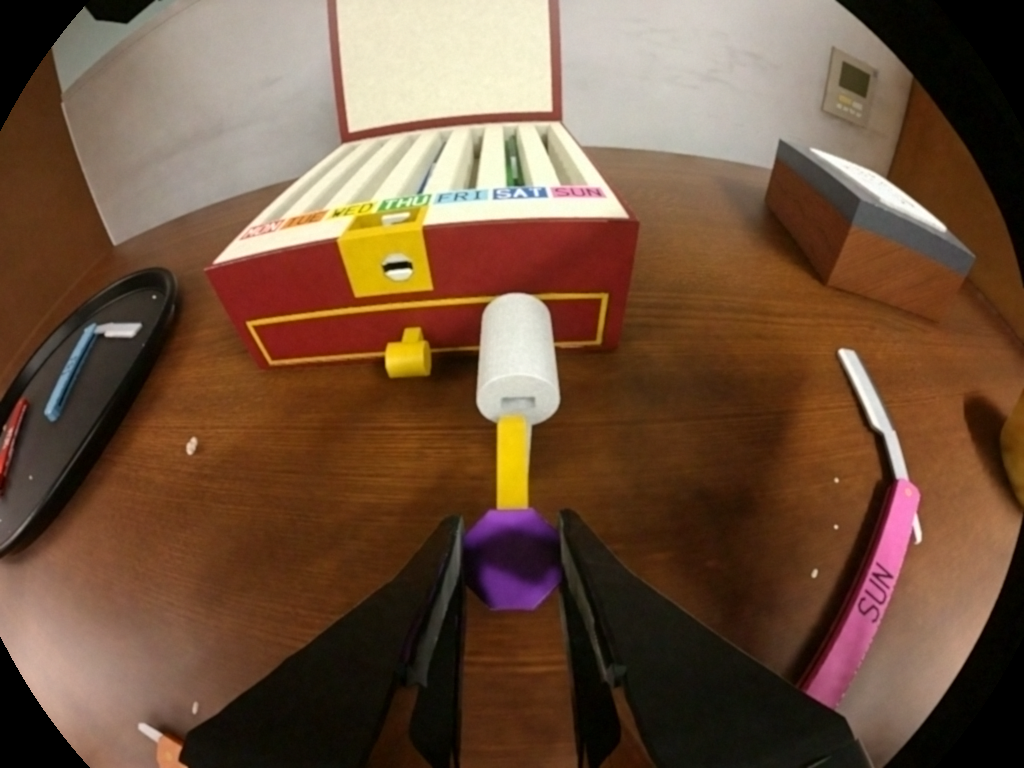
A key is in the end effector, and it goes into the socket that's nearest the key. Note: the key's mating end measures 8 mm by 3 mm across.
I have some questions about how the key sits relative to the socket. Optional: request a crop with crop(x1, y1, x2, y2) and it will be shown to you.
crop(440, 360, 600, 520)
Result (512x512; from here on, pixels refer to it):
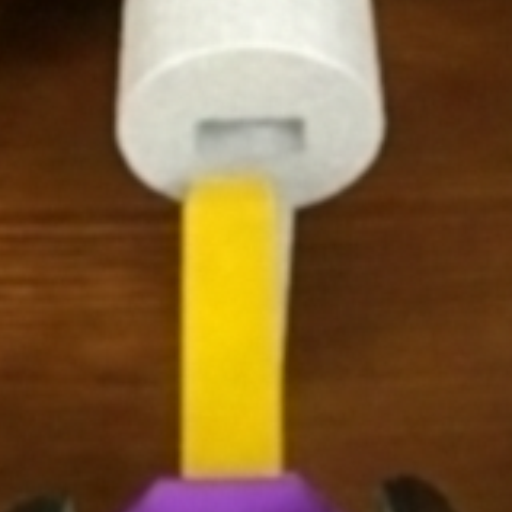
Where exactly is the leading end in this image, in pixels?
(230, 179)
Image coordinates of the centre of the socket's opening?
(250, 136)
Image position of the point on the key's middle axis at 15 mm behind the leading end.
(231, 339)
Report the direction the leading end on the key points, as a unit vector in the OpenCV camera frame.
[-0.01, -0.88, 0.47]
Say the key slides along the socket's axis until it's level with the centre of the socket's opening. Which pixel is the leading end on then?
(229, 137)
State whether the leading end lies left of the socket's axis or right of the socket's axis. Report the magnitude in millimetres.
1.9 mm left
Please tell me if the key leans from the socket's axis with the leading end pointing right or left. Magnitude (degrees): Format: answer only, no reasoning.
0 degrees
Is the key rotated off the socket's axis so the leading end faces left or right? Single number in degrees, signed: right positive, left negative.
0
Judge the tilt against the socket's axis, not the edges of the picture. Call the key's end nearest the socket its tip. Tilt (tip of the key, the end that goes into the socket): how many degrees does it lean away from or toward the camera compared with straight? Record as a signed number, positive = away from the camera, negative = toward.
-13°
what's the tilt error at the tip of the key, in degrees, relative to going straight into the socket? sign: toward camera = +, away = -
+13°
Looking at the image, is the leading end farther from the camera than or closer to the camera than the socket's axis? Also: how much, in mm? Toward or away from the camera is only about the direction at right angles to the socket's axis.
0.0 mm
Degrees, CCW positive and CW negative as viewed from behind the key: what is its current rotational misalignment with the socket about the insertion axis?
6°
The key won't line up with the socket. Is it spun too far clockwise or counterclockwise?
It's spun 6° too far counterclockwise.
